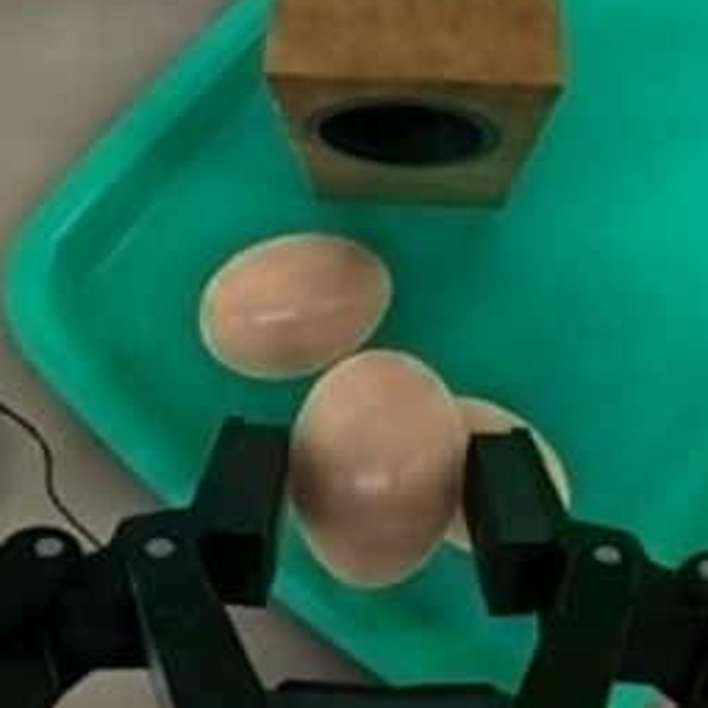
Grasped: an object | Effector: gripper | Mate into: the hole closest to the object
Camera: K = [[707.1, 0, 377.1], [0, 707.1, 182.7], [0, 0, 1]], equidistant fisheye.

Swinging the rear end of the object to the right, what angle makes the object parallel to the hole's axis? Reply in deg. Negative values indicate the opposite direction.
1

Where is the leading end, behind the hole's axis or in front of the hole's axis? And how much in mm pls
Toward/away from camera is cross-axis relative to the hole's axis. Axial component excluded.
behind, 2.7 mm

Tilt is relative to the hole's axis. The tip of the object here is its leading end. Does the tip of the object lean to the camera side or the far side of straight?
It leans to the camera side, by 6°.

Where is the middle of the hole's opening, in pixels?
[401, 137]

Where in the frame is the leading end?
[386, 350]

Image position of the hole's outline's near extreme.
[403, 104]

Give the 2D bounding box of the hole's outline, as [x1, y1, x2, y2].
[318, 104, 483, 164]

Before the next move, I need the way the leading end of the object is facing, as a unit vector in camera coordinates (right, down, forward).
[0.08, -0.98, 0.18]

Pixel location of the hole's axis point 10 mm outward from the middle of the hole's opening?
[399, 174]

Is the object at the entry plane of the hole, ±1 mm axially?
no

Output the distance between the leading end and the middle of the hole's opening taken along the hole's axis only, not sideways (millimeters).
53.4 mm

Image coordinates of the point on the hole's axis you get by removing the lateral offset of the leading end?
[389, 349]

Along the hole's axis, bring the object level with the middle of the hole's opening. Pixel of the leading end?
[397, 141]
